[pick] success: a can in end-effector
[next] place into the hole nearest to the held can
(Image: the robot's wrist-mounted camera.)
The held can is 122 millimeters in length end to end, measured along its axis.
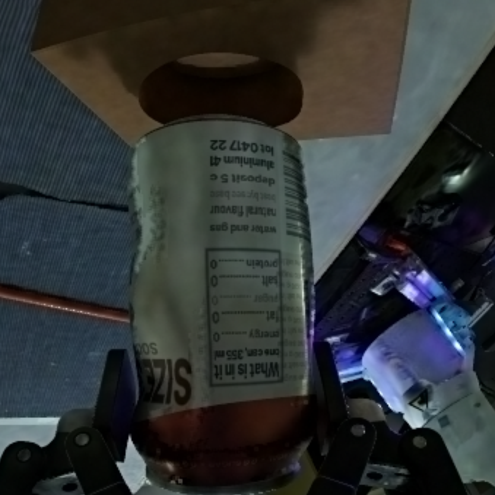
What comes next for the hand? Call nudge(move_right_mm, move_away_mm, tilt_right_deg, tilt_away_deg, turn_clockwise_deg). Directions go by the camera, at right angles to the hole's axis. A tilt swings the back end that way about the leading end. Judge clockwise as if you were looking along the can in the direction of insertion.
nudge(1.4, 7.3, 0, -1, 0)

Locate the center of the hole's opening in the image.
(223, 100)

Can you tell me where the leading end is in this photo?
(221, 143)

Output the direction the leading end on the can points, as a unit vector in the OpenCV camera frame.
[-0.02, -0.99, 0.15]

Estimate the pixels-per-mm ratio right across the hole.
2.4

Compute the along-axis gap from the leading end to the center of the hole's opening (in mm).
23 mm

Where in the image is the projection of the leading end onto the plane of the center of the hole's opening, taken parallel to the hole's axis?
(220, 91)

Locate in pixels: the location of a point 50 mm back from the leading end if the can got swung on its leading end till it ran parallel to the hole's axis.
(222, 272)

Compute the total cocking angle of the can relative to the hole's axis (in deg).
1°
